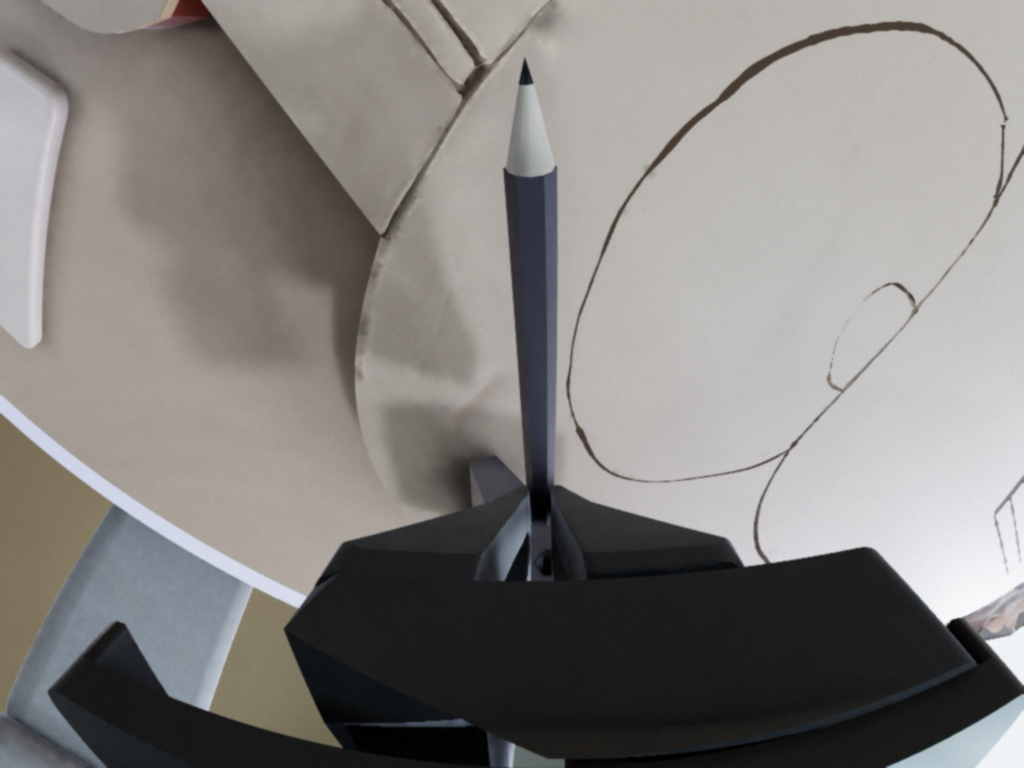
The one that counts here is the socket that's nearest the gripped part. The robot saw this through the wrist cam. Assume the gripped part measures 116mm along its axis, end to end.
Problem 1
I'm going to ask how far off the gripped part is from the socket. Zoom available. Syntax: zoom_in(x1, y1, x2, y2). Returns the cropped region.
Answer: zoom_in(480, 400, 690, 610)
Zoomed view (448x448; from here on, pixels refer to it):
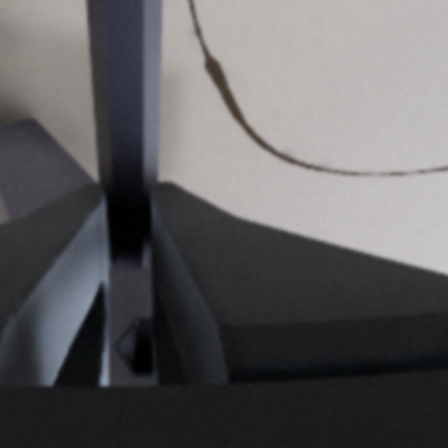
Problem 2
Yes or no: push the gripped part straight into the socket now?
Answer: No. Tilt the gripped part's back end 2.3 degrees to the right and 13.4 degrees away from the viewer, pivoting on its leading end. Shift the gripped part 5 mm to the right and 3 mm toward the viewer. Then push it straight in.
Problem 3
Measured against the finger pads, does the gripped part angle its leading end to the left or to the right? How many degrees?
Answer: 0.7 degrees left
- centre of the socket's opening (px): [156, 346]
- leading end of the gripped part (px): [129, 250]
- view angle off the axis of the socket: 33.2 degrees
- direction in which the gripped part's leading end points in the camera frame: [0.06, 0.66, 0.75]
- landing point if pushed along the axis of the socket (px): [122, 324]
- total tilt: 13.6 degrees
